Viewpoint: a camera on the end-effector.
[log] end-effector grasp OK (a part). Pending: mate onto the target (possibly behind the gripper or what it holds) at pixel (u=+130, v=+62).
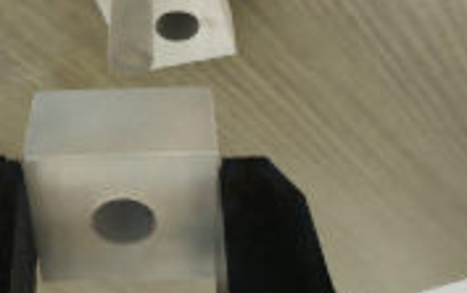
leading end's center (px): (126, 149)
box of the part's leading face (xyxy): [34, 83, 210, 208]
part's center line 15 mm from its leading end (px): (124, 222)
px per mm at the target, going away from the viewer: 3.3
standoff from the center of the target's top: 16.2 mm
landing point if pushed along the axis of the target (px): (128, 75)
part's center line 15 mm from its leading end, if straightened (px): (123, 233)

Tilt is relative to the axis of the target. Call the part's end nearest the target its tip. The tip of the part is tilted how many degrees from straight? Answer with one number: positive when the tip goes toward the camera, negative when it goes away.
-11°

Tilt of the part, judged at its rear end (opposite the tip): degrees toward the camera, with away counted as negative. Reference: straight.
11°

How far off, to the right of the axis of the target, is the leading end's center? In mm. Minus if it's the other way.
-0.2

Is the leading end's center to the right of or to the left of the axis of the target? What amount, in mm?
left, 0.2 mm

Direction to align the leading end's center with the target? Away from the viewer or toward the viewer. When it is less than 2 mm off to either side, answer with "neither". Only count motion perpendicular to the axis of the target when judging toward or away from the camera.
toward

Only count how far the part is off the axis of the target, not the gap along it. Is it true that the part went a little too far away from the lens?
Yes
